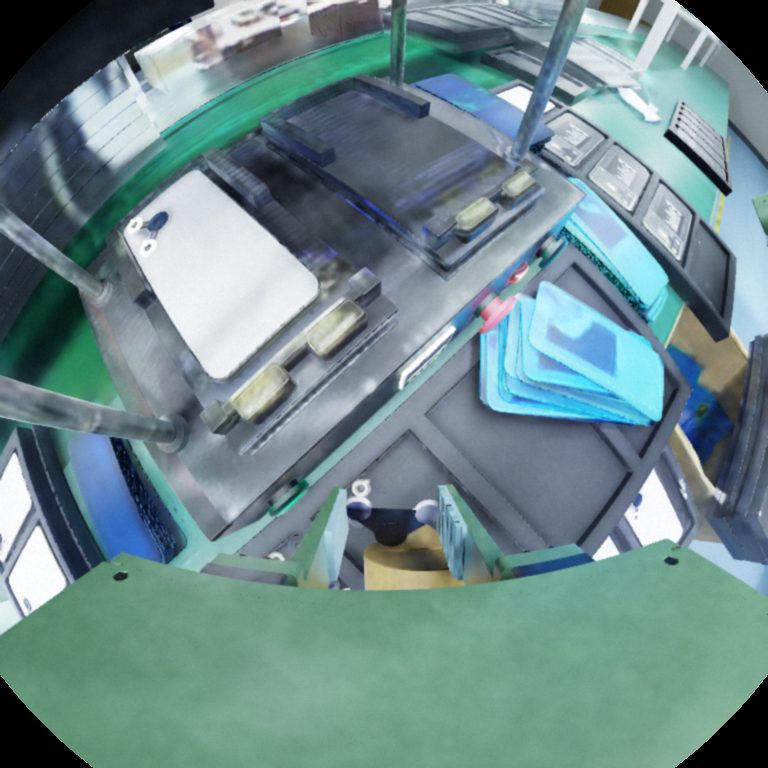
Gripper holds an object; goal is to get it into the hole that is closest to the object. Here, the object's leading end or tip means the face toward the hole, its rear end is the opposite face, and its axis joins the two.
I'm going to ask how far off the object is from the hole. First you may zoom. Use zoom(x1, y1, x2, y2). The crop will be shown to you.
zoom(220, 370, 530, 680)
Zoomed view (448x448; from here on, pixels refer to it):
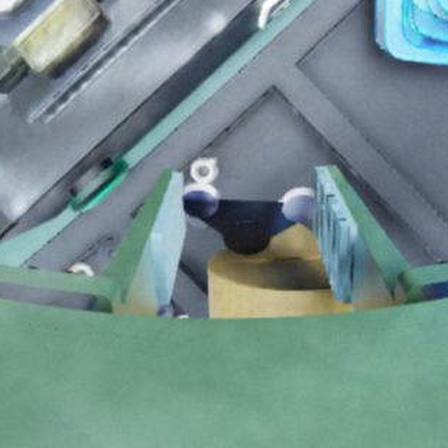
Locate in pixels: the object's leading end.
[245, 254]
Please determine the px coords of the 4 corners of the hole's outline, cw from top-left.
[243, 259], [359, 251], [362, 254], [243, 262]
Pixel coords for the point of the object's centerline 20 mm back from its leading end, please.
[249, 213]
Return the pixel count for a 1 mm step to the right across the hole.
2.7
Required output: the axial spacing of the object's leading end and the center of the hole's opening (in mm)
3.2
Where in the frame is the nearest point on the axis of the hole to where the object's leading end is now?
[303, 250]
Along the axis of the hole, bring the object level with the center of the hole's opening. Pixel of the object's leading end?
[245, 262]
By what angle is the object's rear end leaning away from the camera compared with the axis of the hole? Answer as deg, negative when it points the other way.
-29
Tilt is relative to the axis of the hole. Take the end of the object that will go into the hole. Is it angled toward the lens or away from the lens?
Away from the lens
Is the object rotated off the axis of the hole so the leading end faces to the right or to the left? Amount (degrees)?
7 deg left
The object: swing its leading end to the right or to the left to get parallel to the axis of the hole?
right
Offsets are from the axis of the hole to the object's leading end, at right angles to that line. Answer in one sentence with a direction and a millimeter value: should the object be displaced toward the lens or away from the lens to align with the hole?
It should be displaced 3.6 mm away from the lens.
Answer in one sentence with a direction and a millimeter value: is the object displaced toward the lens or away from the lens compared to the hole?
It is displaced 3.6 mm toward the lens.
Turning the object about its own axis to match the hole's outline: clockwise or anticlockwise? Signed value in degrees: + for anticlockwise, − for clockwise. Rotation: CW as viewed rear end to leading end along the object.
0
